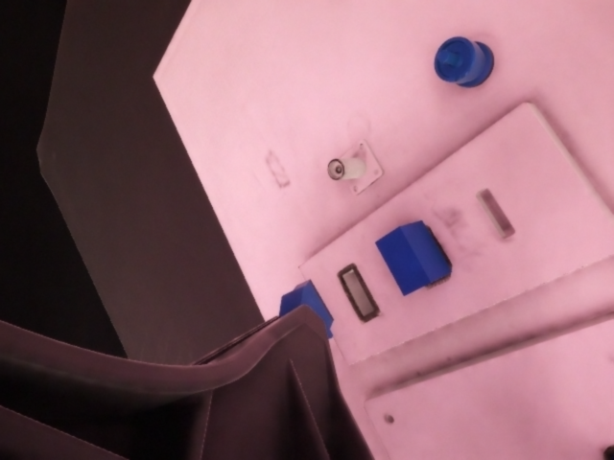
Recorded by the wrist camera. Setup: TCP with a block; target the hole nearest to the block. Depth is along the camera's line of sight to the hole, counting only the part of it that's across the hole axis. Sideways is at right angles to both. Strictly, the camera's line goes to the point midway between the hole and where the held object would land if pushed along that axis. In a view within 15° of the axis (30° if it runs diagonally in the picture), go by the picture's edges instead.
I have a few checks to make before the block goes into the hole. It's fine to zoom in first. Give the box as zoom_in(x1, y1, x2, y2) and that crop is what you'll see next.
zoom_in(280, 230, 420, 370)
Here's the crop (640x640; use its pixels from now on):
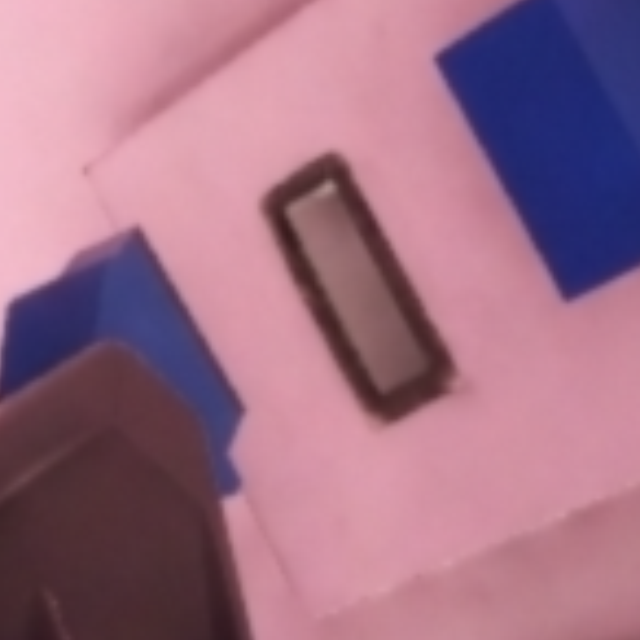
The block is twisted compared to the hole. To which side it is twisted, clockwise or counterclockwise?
Clockwise
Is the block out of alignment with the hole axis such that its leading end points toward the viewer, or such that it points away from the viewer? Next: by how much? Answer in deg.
21° away
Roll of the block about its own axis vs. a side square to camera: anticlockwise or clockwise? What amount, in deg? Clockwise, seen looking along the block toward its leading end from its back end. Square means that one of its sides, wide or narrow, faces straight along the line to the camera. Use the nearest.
33° clockwise
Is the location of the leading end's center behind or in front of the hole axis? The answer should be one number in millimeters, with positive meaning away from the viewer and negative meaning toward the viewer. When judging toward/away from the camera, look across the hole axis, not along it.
2
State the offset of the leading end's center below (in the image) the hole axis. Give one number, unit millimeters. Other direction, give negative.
-3
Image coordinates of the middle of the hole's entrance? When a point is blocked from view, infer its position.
(353, 288)
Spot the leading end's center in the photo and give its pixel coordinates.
(160, 332)
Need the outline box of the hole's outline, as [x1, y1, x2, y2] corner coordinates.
[278, 177, 432, 399]
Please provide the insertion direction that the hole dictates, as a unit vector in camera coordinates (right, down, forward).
[0.67, -0.15, 0.72]
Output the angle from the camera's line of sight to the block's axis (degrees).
30
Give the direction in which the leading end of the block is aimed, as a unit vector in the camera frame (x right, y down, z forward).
[0.27, -0.28, 0.92]
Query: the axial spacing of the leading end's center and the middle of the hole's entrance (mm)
23
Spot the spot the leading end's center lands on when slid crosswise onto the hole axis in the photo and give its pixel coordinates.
(188, 359)
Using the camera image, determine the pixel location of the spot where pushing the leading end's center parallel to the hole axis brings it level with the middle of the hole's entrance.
(327, 264)
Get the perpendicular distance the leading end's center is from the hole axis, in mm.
3
